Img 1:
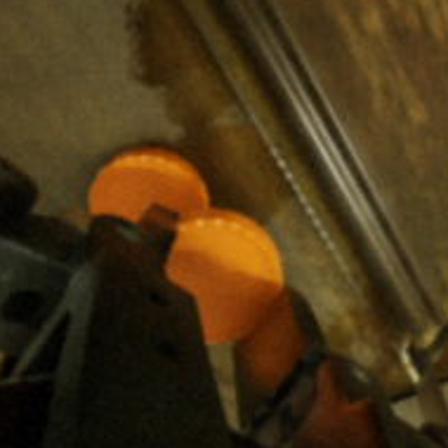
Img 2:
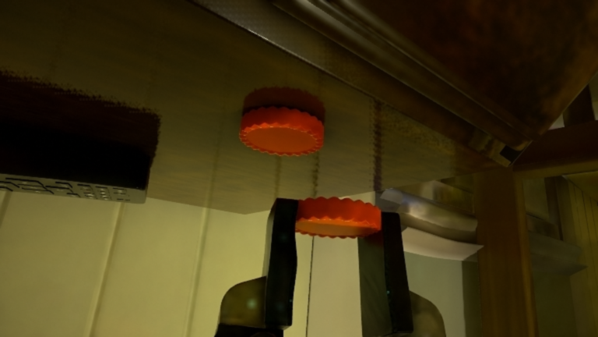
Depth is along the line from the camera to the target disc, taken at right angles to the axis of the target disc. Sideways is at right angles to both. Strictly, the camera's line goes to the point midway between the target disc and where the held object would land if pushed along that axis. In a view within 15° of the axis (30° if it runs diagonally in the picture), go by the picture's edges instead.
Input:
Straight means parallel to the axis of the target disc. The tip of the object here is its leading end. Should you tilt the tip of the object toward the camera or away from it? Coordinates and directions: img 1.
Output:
toward

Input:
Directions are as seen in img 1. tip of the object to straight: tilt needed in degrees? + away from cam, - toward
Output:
-5°

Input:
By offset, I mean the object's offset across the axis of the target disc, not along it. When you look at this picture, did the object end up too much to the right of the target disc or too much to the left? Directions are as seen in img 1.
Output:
right

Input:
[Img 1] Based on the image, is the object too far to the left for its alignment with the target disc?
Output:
No
